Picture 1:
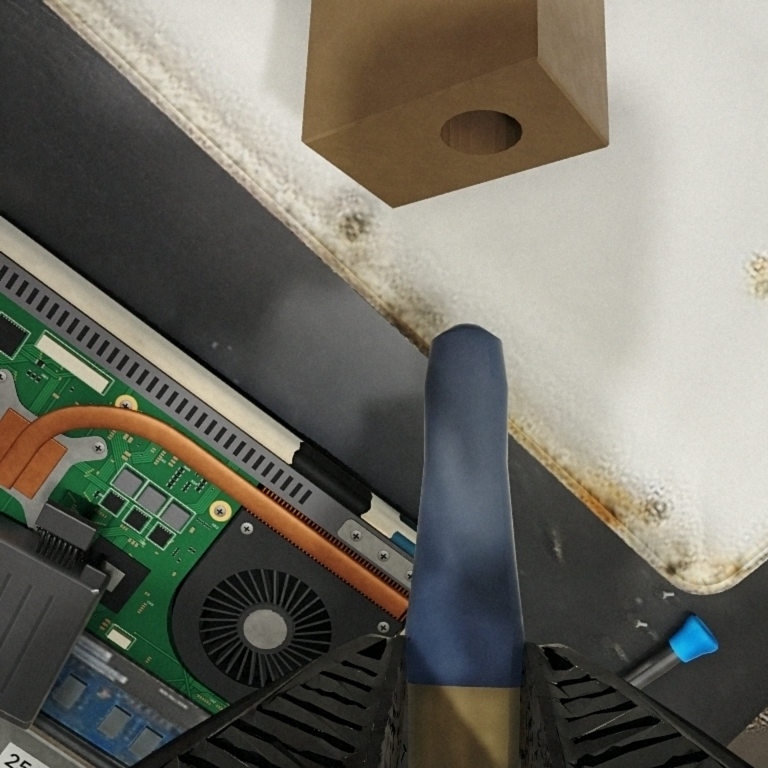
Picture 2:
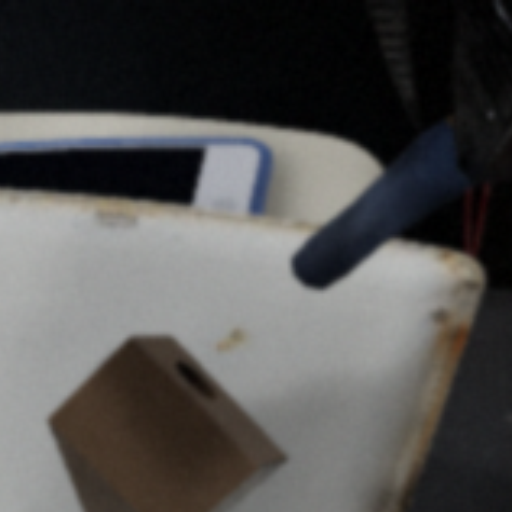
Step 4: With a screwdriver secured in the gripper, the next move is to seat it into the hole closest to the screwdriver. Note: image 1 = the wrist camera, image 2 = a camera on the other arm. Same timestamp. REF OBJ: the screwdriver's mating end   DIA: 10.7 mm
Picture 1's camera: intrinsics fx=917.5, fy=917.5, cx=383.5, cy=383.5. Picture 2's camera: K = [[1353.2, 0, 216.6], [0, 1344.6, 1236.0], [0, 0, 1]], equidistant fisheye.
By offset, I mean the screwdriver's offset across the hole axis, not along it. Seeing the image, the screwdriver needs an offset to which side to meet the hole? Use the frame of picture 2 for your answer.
The right

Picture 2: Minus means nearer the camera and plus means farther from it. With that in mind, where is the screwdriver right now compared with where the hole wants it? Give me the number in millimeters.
-4.1 mm

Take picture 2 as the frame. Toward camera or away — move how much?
4.1 mm away from the camera.
